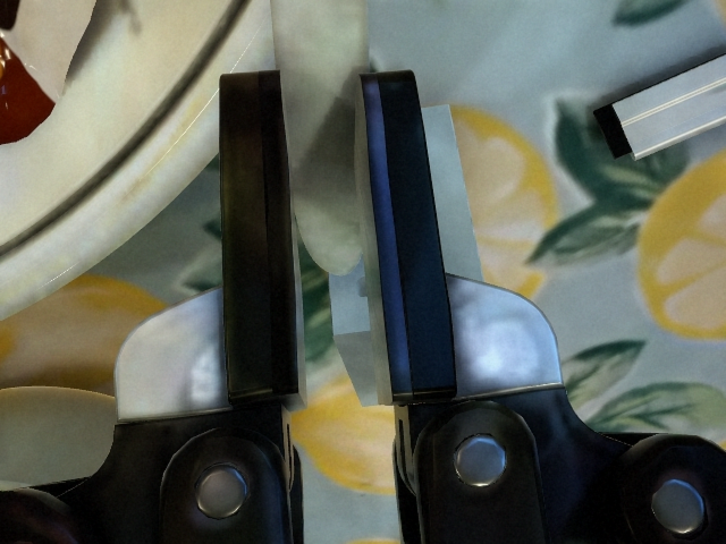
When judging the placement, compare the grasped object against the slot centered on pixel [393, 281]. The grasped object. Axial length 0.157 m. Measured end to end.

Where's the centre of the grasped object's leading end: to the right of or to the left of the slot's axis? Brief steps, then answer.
Leading end at (339, 272), slot at (393, 281)
Gap along the axis ≈ 6.5 mm
Pushed straight in, it lands at (344, 287)
Its miss has a component of 49.2 px left
Scale that way ≈ 4.99 px/mm
Offset = 49.2 / 4.99 = 9.9 mm
So: left
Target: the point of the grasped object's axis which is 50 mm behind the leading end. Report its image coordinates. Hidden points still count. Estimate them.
(321, 93)
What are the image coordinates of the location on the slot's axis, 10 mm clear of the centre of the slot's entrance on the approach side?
(389, 258)
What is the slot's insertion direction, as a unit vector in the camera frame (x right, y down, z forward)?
[0.11, 0.44, 0.89]
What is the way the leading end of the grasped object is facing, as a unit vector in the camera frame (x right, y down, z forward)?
[0.01, 0.45, 0.89]
